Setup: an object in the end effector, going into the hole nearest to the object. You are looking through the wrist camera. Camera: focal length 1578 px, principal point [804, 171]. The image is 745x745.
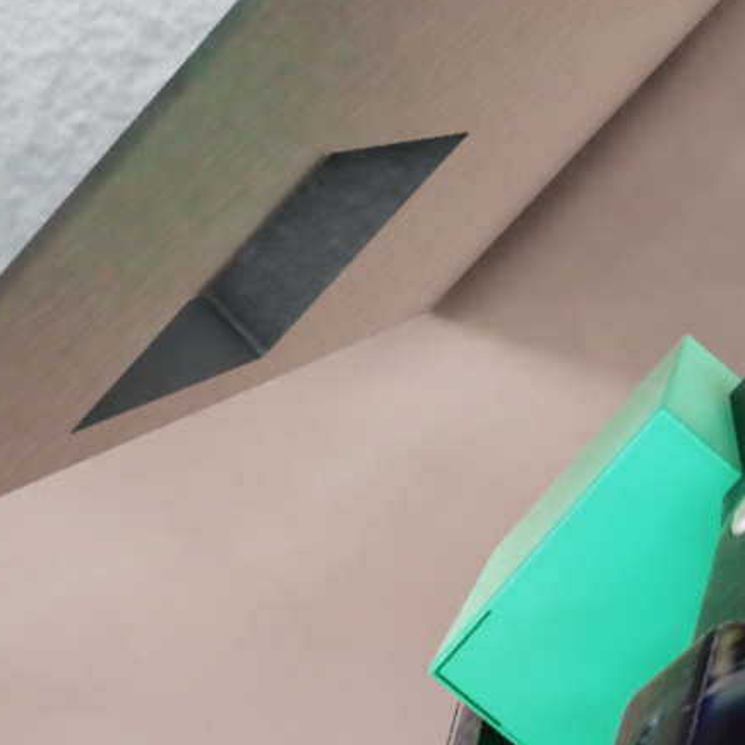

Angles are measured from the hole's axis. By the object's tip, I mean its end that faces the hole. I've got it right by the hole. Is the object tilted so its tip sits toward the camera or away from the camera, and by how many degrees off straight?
Tip toward the camera, 6°
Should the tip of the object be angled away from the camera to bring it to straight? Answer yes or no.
yes
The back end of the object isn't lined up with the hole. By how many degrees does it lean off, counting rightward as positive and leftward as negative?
+5°
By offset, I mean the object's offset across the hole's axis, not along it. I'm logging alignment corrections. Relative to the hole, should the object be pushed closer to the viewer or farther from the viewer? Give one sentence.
It should be pushed closer to the viewer.
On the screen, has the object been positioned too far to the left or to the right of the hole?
It has been positioned too far to the right.
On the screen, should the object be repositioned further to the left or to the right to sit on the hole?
It should be repositioned further to the left.
